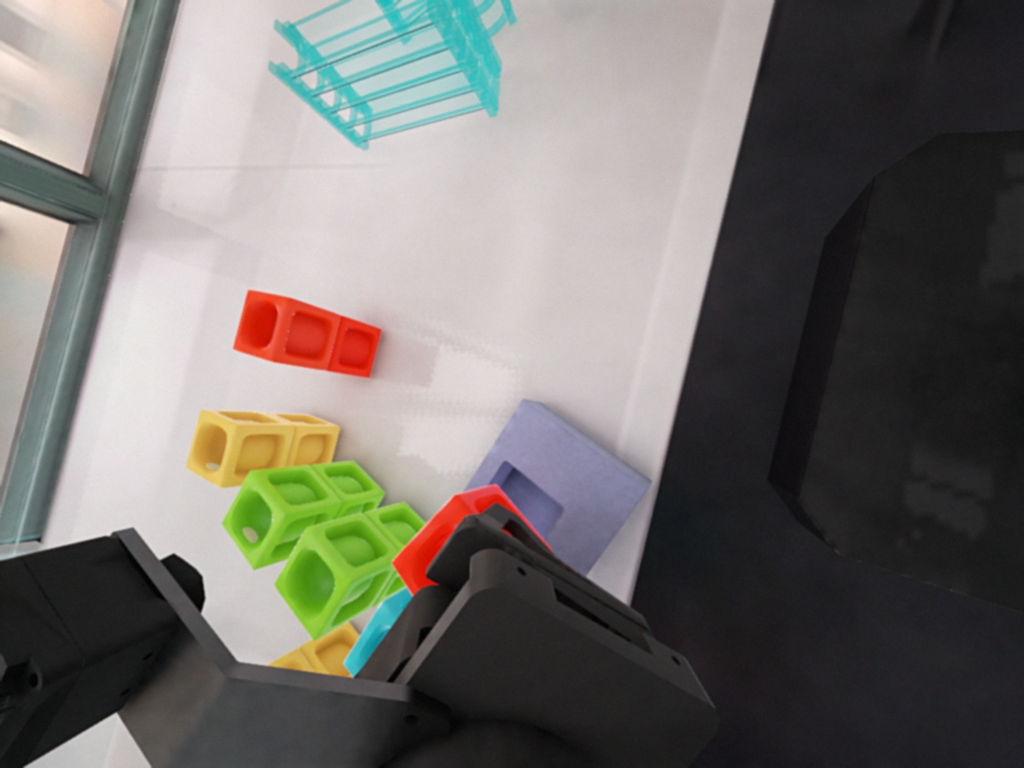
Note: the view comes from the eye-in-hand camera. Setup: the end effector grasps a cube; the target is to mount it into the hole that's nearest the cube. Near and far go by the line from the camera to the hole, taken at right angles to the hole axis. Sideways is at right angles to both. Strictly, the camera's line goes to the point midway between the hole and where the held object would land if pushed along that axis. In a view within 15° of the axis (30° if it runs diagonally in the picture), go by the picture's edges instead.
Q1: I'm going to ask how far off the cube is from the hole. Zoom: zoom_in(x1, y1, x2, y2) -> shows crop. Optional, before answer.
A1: zoom_in(370, 410, 630, 670)
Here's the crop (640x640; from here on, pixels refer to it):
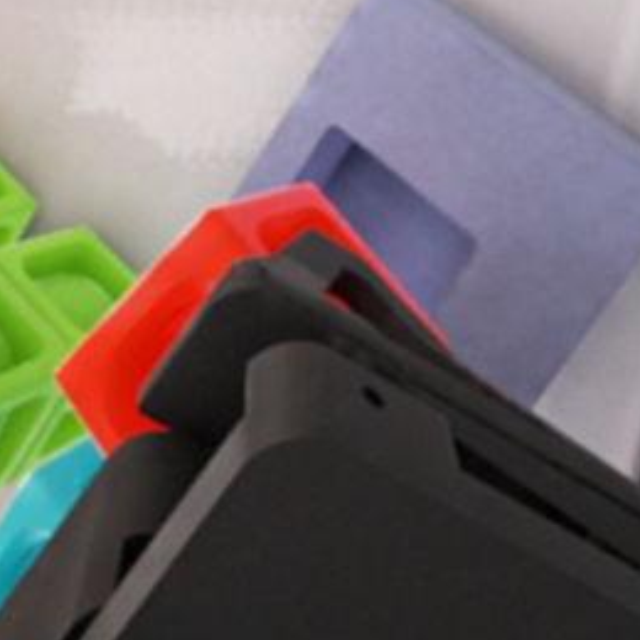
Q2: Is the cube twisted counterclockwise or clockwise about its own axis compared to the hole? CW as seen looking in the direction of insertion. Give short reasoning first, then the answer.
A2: Across its leading end, its midline runs from (242, 248) to (379, 422)
Matched to the hole, that would run from (232, 261) to (390, 409)
So it's rolled about 10° clockwise
=> clockwise
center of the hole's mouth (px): (352, 255)
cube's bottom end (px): (308, 332)
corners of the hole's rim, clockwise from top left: (331, 120), (480, 242), (373, 396), (236, 266)
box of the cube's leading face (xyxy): [177, 177, 455, 493]
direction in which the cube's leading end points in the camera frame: [0.35, 0.13, 0.93]
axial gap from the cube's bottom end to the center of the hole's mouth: 34.9 mm
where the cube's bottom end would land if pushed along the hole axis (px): (370, 292)
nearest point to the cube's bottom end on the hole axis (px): (288, 288)
